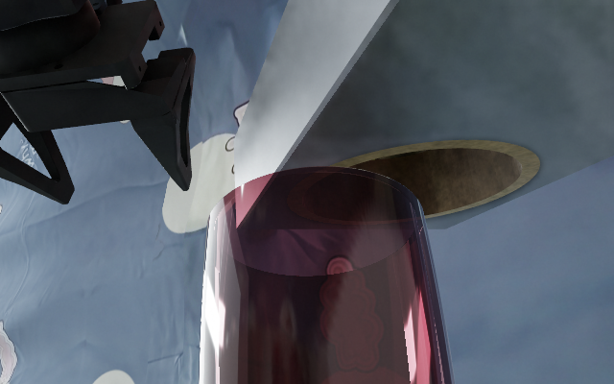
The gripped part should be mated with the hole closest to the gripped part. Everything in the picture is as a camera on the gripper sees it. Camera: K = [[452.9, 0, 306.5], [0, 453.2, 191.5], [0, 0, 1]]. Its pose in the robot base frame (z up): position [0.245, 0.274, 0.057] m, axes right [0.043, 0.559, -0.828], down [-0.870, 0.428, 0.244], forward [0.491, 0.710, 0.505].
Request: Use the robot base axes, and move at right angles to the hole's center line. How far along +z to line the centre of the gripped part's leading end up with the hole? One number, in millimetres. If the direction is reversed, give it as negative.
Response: -29.3
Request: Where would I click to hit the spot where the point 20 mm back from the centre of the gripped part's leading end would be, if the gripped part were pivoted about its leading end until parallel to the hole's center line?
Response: (320,289)
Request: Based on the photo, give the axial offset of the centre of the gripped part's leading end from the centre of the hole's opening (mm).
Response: 12.1
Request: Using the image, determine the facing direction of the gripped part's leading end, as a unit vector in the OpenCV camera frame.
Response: [-0.05, -0.81, 0.58]
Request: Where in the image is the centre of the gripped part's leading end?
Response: (315,232)
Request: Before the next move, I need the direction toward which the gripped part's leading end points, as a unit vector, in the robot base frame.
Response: [0.99, 0.04, 0.13]
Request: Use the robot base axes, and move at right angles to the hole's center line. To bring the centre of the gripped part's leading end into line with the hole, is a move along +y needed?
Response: yes
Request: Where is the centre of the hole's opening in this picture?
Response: (407,192)
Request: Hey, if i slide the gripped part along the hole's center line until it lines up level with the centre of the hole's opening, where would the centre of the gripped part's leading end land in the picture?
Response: (312,200)
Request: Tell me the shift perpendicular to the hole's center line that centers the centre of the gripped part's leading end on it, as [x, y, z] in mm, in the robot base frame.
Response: [4.3, 18.5, -29.3]
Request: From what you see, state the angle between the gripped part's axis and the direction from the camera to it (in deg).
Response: 60
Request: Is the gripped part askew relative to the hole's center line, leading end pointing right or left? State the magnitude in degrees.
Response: 1° left
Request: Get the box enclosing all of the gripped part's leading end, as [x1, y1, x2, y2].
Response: [206, 165, 423, 278]
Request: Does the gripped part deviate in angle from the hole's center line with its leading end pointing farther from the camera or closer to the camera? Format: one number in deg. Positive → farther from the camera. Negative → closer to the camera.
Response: 17
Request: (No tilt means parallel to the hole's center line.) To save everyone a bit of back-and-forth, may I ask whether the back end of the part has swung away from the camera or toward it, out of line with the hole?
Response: Toward
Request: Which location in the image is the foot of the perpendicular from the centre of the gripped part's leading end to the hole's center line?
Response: (412,224)
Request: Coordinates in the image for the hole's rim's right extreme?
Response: (517,178)
